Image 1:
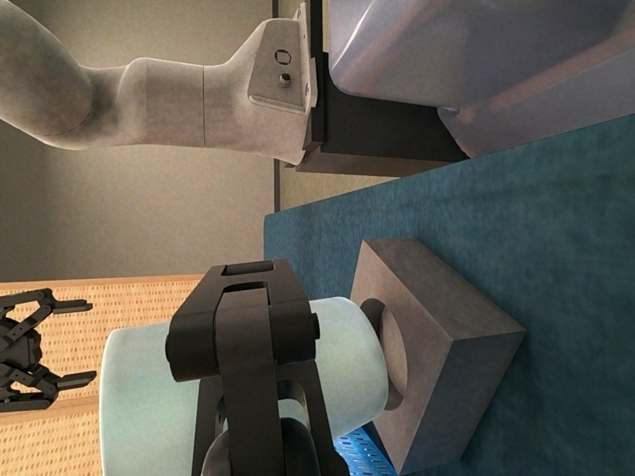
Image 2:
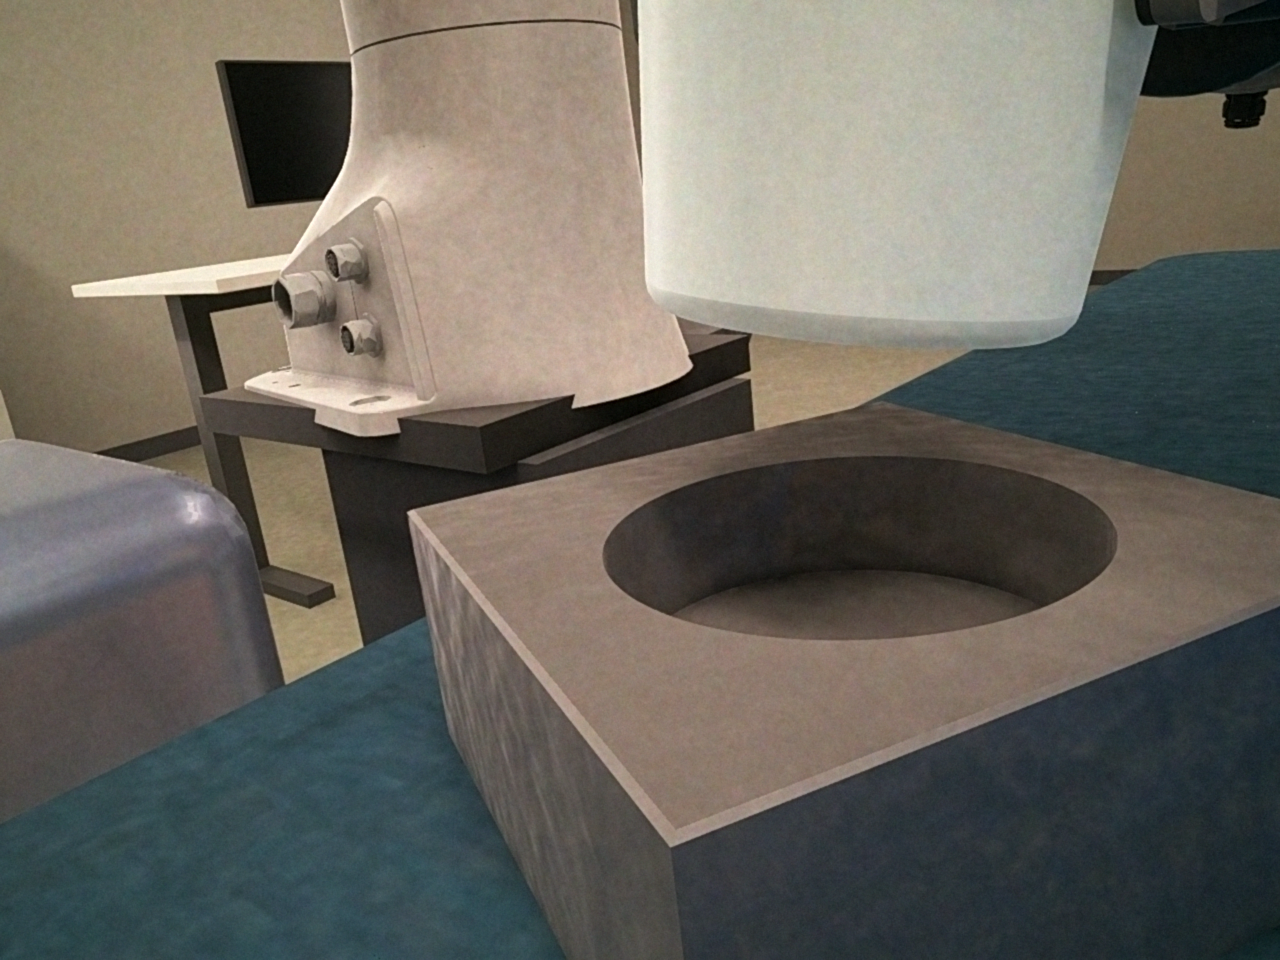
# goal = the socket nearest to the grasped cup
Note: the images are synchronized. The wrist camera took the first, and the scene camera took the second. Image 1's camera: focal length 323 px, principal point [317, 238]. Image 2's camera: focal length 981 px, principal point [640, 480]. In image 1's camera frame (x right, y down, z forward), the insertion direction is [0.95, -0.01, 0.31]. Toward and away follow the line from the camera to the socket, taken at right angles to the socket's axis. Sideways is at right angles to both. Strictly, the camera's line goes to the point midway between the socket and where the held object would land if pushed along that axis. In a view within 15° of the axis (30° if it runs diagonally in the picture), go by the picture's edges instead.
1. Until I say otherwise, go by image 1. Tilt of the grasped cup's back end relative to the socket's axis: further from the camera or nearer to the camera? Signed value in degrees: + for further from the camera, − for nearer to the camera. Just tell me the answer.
-2.5
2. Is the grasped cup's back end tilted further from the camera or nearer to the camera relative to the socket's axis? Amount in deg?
2.5 degrees nearer
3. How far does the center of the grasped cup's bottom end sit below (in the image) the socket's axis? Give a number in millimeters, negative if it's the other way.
-1
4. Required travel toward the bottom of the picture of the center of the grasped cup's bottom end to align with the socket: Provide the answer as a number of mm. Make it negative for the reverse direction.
1
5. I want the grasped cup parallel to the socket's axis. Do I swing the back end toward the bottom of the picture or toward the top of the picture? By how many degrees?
8.7 degrees up
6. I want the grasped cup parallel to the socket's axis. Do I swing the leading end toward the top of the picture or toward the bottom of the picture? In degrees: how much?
8.7 degrees down
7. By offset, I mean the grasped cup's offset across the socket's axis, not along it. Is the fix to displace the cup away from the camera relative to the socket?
Yes
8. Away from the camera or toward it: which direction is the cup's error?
Toward the camera.
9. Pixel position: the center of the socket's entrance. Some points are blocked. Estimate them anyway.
[376, 351]
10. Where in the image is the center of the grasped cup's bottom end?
[356, 353]
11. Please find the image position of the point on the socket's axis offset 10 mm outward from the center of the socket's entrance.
[362, 353]
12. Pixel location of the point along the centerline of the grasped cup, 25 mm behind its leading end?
[314, 366]
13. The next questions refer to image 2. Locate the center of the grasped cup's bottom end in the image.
[851, 317]
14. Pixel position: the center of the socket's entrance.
[845, 527]
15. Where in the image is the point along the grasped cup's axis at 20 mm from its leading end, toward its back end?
[867, 180]
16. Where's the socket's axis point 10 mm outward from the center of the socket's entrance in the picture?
[842, 457]
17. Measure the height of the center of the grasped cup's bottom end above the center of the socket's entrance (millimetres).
25
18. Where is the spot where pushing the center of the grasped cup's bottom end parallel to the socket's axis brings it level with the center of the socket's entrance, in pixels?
[858, 472]
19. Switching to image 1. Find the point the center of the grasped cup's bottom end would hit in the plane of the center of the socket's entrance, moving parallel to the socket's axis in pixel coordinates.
[396, 348]
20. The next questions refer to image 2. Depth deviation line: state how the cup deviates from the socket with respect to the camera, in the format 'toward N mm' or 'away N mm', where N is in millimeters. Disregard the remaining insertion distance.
away 24 mm
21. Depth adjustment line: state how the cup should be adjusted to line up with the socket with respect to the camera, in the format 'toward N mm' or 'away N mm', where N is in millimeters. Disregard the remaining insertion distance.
toward 24 mm
